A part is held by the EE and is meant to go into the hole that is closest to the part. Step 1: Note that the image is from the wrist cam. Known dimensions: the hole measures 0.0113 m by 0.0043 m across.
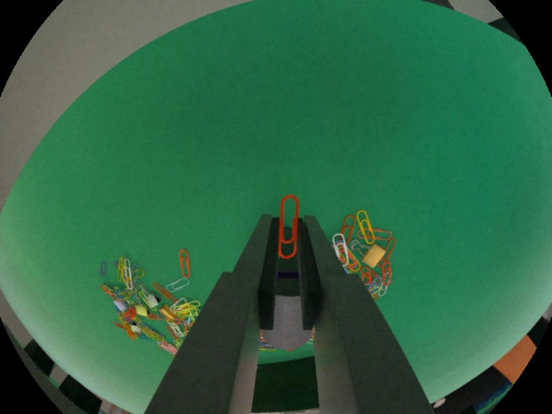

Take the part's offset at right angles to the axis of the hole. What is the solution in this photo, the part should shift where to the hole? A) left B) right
B
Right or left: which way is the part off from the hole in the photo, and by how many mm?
Left, 2 mm
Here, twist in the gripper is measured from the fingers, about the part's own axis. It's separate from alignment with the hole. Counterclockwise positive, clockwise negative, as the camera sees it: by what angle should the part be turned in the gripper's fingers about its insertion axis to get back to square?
-15°
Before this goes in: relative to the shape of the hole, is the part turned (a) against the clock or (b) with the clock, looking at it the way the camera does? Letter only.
a
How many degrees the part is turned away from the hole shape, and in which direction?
13° counterclockwise
